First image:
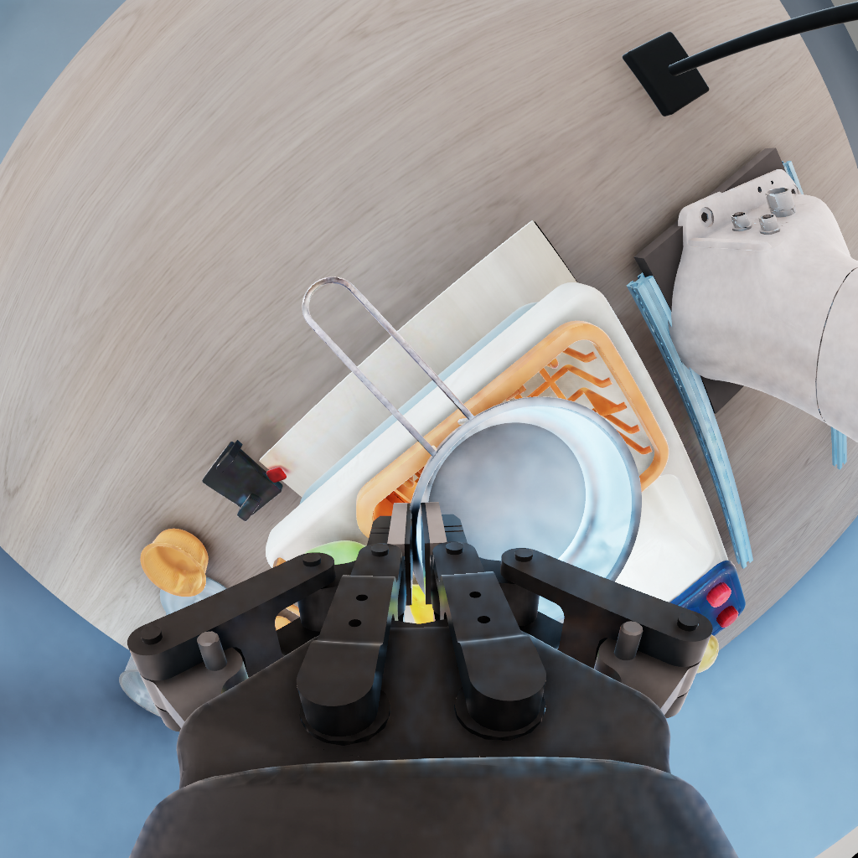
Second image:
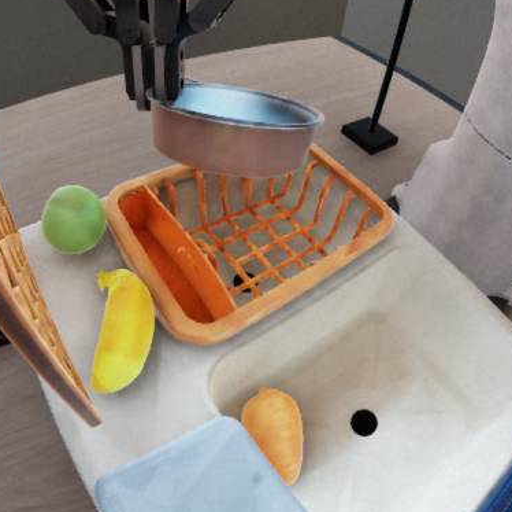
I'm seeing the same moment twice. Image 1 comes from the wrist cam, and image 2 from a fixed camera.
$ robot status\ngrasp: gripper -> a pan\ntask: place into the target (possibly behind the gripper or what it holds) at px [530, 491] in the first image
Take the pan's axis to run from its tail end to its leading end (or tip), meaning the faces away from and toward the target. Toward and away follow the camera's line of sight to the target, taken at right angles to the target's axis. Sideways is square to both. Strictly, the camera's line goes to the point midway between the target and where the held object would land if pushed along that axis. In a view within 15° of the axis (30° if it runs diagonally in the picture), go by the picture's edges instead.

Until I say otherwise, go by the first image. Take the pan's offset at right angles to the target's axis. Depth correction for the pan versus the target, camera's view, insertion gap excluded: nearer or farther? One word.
farther
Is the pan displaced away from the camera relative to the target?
No
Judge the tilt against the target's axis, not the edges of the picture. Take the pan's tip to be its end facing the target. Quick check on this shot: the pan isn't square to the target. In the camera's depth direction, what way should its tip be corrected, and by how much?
Toward the camera, 15°
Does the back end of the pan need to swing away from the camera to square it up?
Yes
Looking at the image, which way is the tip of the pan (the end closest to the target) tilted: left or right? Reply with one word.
left
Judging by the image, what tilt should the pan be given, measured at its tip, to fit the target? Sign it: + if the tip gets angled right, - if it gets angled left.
11°
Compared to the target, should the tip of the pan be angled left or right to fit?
Right.
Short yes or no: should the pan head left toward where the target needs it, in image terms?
No
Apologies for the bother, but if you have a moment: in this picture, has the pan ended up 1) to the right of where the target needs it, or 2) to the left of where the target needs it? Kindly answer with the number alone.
2
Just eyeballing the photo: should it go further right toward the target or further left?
It should go further right.
